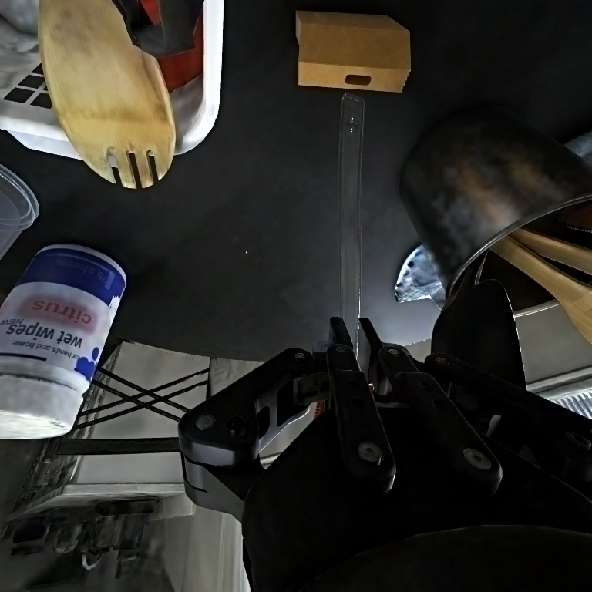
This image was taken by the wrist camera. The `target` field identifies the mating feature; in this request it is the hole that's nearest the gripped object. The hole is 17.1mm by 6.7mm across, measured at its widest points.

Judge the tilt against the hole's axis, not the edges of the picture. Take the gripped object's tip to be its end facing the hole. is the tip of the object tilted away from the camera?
no
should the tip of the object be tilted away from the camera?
yes
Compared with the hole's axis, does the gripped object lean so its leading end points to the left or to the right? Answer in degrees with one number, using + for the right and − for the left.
1
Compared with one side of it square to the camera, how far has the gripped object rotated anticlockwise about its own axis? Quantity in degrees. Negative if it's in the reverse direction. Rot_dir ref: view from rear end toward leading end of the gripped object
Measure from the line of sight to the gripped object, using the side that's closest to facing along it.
-32
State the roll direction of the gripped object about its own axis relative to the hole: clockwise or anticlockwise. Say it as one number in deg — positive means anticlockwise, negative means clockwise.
-22
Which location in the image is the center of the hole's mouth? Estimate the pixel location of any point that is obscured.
(358, 80)
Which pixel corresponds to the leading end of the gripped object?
(353, 97)
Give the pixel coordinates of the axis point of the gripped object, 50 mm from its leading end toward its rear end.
(350, 168)
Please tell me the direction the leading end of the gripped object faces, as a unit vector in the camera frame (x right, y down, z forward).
[0.06, -0.99, 0.12]
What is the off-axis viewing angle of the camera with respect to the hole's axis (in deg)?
41 degrees
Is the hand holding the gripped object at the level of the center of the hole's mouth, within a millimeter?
No
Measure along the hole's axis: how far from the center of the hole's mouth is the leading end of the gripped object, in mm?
12.9 mm
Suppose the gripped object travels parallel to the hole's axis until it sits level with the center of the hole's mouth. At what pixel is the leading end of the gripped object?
(354, 80)
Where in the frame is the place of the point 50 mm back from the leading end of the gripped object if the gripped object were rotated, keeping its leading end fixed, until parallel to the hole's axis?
(352, 164)
